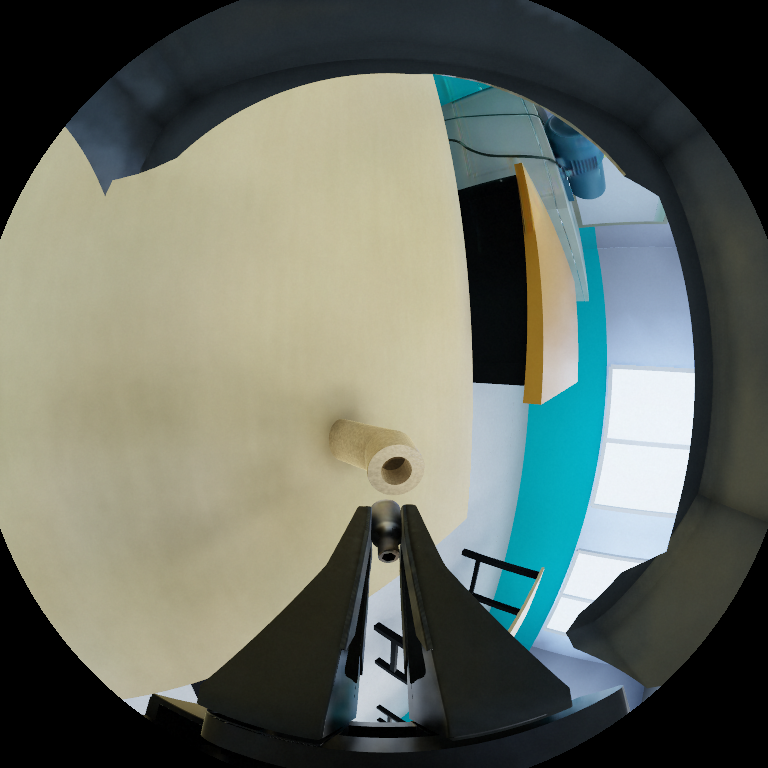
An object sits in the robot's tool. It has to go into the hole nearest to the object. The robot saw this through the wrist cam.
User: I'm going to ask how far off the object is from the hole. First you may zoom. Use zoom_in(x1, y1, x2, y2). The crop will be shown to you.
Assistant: zoom_in(330, 440, 470, 580)
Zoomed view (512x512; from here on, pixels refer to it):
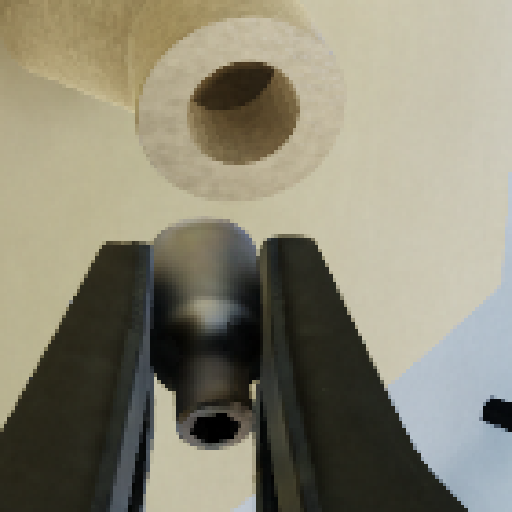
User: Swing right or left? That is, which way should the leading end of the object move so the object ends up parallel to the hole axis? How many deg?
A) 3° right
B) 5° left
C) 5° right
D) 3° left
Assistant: B
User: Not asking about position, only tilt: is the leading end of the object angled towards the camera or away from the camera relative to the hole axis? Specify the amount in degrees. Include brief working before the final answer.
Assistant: Leading end at (200,256)
20 mm back along its center line: (213,400)
If it were straight, that would be at (229,381)
The difference has a component of 15.5 px away from the camera
At about 7.87 px/mm, that's 15.5 / 7.87 = 2.0 mm
Its rear end leans asin(2.0 / 20) = 6° that way, so its leading end points towards the camera
Final answer: 6° towards
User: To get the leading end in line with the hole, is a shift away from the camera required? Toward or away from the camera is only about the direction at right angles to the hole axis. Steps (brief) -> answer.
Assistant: Leading end at (200,256), hole at (243,114)
Gap along the axis ≈ 14.2 mm
Pushed straight in, it lands at (185,187)
Its miss has a component of 56.0 px away from the camera
Scale that way ≈ 7.4 px/mm
Offset = 56.0 / 7.4 = 7.6 mm
Final answer: No
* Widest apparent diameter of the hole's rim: 116 px
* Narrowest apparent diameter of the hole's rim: 101 px
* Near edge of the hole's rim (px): (230,63)
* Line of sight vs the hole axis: 29°
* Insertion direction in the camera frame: [-0.12, -0.17, 0.98]
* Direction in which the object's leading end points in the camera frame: [-0.05, -0.28, 0.96]
